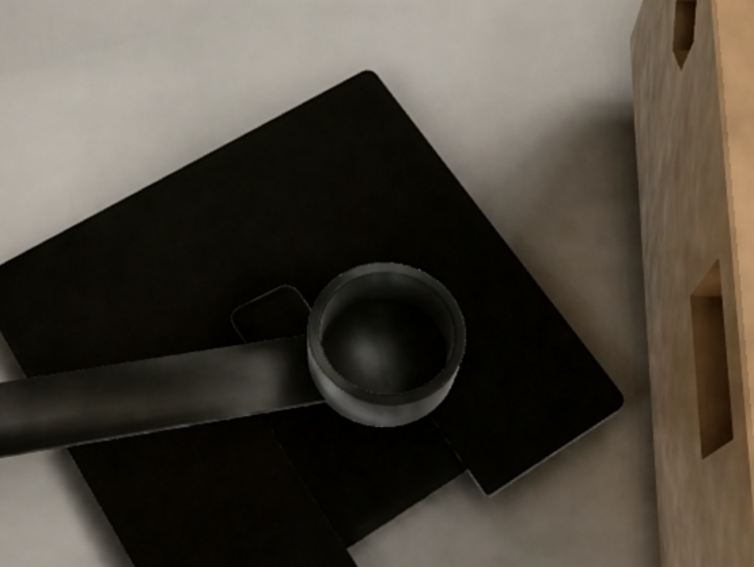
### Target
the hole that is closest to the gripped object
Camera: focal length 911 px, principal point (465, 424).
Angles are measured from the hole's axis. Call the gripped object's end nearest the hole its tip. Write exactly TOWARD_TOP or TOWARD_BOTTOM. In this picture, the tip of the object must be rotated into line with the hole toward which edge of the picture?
TOWARD_BOTTOM

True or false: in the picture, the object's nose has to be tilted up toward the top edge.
False

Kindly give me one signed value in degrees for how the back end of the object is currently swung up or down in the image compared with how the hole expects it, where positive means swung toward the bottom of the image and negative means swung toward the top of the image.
+10°

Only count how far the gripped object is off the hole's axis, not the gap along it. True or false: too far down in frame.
False

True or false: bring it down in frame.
True

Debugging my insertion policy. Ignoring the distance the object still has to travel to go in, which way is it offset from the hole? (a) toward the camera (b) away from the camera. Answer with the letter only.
b

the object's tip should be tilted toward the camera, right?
yes

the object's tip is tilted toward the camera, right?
no

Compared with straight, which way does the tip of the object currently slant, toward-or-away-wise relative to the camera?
Away from the camera
